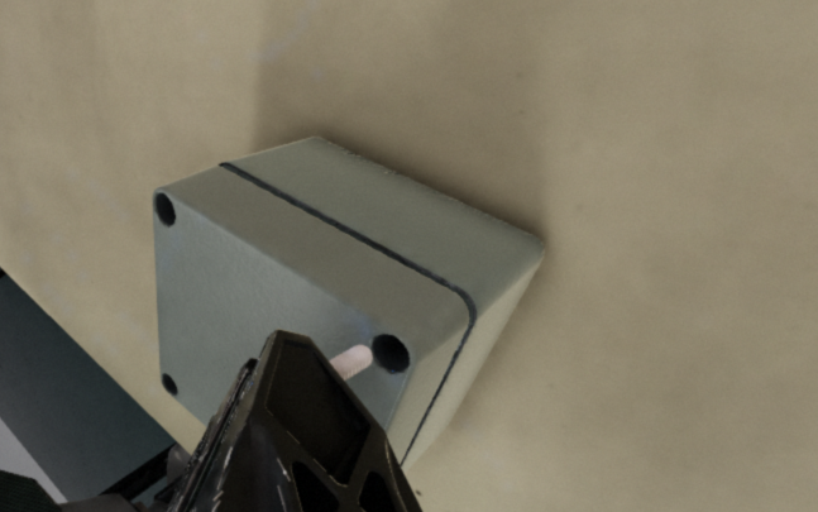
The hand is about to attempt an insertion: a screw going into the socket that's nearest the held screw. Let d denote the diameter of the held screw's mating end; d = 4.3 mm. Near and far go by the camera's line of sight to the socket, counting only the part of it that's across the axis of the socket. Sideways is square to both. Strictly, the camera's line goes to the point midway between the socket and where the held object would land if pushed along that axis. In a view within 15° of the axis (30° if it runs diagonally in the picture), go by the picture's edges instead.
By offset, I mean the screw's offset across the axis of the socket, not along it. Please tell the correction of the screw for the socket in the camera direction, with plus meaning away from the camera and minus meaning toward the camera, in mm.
+4.5 mm
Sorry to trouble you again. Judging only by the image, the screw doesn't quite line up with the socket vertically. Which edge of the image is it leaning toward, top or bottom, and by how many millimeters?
Top, 2.7 mm
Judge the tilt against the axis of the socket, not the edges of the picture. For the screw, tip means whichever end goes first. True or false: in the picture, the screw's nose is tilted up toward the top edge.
False
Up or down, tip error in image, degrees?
Down 5°
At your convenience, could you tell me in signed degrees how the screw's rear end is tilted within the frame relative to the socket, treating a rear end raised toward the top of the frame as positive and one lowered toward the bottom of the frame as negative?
+5°
